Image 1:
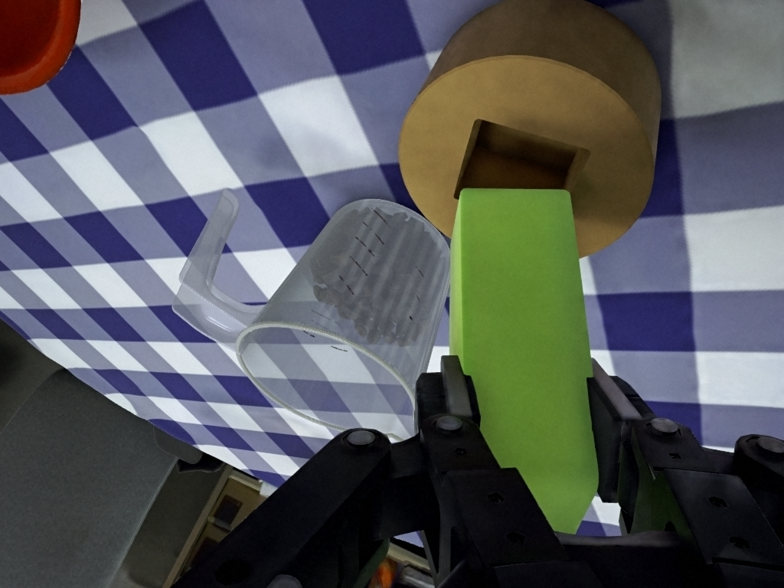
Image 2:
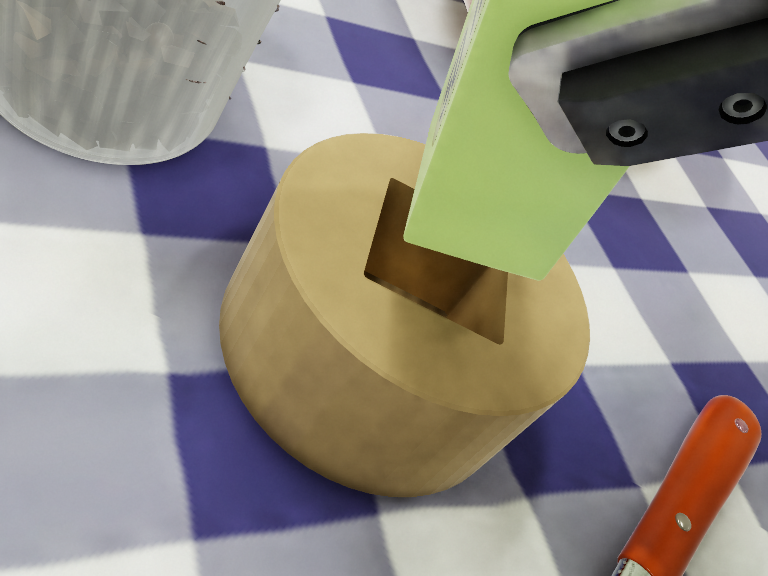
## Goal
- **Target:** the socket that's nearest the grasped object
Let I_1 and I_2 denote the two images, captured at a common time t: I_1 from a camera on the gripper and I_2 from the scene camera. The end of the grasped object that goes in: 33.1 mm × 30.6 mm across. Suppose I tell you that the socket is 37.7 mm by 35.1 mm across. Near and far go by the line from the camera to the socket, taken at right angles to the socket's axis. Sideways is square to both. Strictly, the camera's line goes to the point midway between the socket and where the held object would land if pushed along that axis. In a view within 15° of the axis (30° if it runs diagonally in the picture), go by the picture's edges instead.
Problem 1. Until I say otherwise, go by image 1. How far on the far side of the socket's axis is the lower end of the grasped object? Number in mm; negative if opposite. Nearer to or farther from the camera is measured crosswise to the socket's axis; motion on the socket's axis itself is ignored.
0.5
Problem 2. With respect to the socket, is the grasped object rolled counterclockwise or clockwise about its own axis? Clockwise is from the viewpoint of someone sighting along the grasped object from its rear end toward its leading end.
counterclockwise
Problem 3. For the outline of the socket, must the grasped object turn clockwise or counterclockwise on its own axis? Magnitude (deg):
clockwise, 3°
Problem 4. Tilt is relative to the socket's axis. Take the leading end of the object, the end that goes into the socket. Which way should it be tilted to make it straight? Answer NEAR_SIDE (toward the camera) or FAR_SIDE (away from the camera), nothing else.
FAR_SIDE
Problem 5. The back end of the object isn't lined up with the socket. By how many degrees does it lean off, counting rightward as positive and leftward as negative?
+18°
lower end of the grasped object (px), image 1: (506, 212)
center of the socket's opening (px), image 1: (516, 176)
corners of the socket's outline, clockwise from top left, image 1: (473, 116), (591, 150), (555, 230), (453, 198)
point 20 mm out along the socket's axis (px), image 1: (503, 215)
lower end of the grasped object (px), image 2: (481, 205)
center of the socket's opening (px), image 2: (443, 257)
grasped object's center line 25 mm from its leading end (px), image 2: (517, 136)
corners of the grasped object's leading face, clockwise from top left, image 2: (430, 132), (554, 167), (537, 284), (403, 247)
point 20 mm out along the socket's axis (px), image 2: (488, 199)
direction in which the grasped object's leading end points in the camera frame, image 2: [-0.16, 0.43, 0.89]
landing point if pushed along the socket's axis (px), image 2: (441, 257)
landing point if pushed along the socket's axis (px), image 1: (517, 177)
